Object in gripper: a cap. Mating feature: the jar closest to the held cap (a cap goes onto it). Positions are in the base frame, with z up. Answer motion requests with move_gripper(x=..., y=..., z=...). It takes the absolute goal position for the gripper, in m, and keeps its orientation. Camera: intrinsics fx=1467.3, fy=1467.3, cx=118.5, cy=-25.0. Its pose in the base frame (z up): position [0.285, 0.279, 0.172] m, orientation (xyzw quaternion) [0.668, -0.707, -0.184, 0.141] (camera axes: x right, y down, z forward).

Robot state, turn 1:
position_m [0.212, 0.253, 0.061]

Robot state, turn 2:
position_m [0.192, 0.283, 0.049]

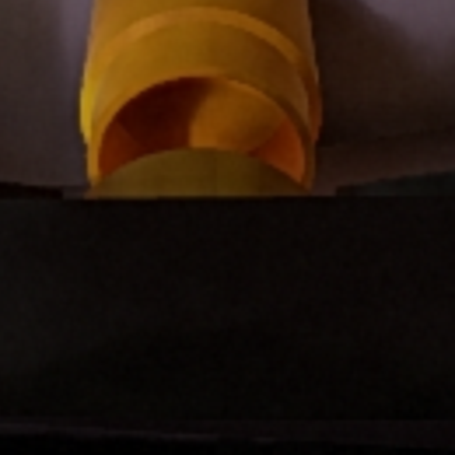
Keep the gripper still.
move_gripper(x=0.192, y=0.283, z=0.049)
